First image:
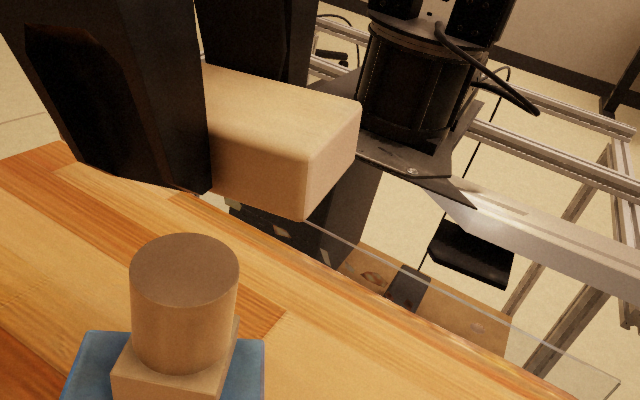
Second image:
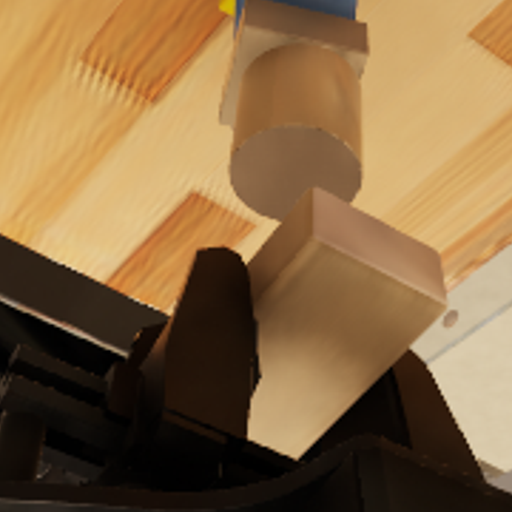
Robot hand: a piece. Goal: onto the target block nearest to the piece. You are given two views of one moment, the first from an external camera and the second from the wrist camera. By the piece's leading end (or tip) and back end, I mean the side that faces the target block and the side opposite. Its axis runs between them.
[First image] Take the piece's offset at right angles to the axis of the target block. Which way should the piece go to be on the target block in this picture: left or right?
left
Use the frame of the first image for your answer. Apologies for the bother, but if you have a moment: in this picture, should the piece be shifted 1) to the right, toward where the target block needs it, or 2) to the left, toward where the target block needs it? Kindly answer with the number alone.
2
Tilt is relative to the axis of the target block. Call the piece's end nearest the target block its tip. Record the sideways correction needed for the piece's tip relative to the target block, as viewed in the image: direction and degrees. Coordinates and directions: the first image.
Left, 6.7°
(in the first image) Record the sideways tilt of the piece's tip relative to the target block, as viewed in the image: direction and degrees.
Right, 6.7°
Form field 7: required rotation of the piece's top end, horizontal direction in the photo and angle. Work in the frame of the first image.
Right, 6.7°
